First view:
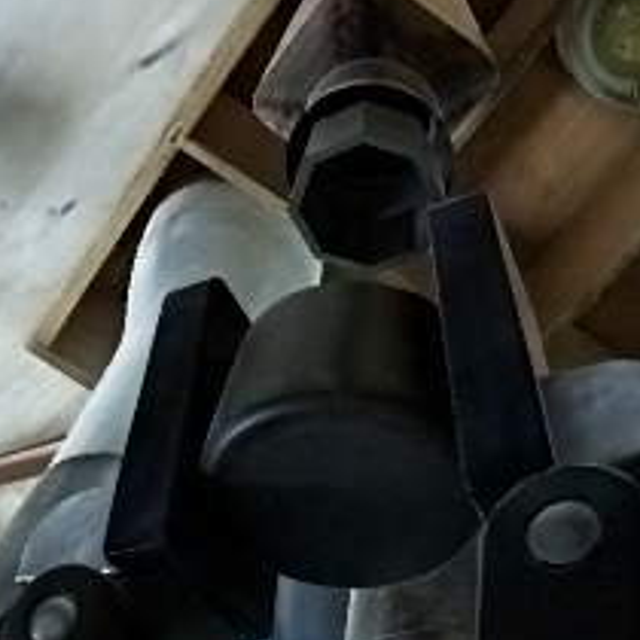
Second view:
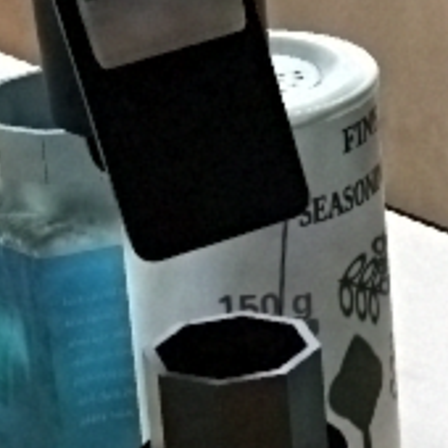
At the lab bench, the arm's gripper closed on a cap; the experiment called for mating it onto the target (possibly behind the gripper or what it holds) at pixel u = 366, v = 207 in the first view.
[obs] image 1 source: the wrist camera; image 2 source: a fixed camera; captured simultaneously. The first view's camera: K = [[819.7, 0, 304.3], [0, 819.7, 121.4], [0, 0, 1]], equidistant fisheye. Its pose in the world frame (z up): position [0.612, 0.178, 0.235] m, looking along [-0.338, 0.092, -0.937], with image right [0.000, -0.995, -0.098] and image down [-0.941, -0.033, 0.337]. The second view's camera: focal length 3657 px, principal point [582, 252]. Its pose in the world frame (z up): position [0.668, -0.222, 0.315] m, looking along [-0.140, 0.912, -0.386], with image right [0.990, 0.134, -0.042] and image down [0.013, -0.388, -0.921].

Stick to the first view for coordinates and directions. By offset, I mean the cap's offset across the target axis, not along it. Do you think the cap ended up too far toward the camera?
No
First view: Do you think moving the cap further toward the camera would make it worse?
No
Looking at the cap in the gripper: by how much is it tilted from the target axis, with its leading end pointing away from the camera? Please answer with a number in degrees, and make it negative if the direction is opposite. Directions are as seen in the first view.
-1.0
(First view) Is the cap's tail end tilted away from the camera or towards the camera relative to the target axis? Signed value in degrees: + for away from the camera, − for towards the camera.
1.0
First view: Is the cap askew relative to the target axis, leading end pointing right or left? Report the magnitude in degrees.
0.7° right
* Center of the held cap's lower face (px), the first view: [357, 384]
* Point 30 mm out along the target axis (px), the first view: [358, 328]
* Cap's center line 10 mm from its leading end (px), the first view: [351, 446]
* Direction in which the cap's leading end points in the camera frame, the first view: [0.11, -0.35, 0.93]
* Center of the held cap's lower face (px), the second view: [161, 102]
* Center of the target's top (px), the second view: [231, 347]
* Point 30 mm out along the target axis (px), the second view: [211, 119]
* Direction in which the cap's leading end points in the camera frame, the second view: [0.06, 0.93, 0.37]
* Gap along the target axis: 32 mm
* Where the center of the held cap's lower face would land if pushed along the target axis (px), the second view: [183, 346]
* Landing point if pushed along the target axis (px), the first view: [366, 244]
